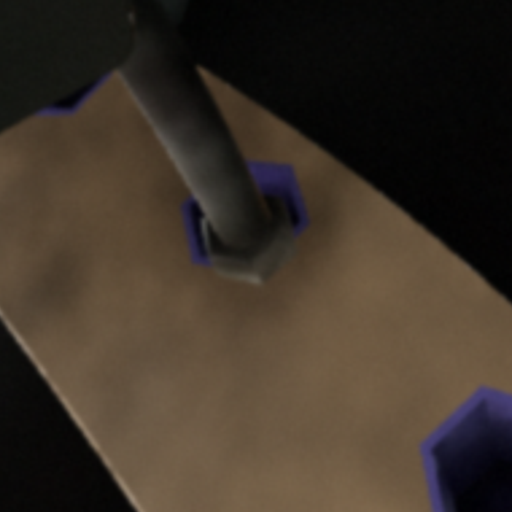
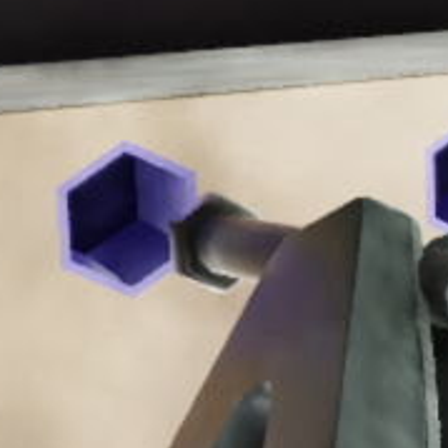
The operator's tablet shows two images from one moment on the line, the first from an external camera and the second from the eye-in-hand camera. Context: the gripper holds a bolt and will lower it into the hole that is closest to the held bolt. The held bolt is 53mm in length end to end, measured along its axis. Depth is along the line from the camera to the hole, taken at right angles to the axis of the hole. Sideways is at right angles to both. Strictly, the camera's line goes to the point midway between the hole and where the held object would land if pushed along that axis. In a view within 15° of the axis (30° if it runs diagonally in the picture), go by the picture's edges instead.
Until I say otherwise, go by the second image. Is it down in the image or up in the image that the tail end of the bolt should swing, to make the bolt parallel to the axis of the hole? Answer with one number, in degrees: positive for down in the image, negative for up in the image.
6
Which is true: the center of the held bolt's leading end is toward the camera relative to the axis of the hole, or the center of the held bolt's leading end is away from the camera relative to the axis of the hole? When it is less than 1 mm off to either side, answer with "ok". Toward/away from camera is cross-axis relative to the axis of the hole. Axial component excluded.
away
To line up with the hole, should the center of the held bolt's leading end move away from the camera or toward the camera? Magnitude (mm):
toward, 7 mm
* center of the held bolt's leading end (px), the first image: x=255, y=247
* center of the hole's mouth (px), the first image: x=242, y=213
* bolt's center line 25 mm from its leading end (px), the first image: x=157, y=68
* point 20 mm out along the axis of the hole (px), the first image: x=151, y=96
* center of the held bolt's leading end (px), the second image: x=207, y=240
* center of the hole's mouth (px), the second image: x=129, y=219
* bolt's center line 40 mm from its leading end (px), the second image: x=397, y=278
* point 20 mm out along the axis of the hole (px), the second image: x=198, y=258
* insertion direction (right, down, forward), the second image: [-0.37, -0.15, 0.92]
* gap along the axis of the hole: 3 mm
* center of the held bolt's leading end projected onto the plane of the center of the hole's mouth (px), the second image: x=196, y=235
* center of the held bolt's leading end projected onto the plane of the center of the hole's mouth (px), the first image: x=267, y=263
